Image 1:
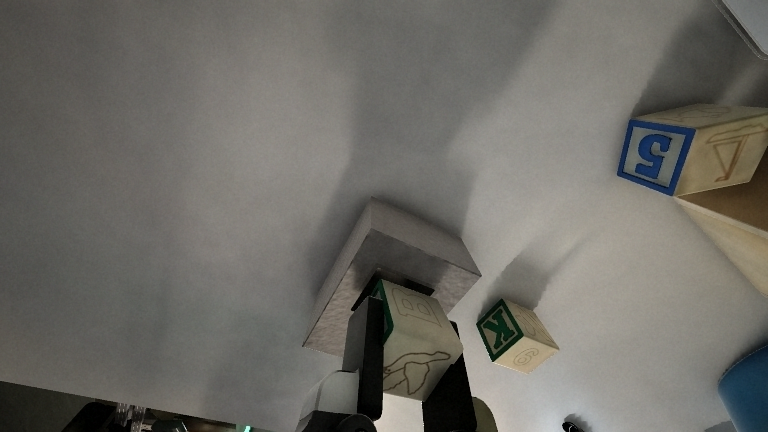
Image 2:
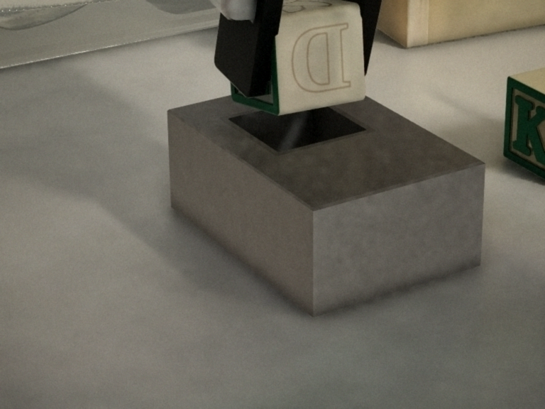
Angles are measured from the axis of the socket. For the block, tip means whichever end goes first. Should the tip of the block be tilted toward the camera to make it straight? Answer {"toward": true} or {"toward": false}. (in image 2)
{"toward": false}
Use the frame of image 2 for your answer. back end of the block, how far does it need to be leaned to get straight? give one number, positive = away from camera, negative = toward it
-10°
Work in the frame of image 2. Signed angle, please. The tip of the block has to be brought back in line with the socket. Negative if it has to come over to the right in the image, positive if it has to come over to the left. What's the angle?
3°
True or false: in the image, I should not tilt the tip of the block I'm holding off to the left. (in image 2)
False
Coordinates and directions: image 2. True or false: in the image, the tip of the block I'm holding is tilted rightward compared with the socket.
True
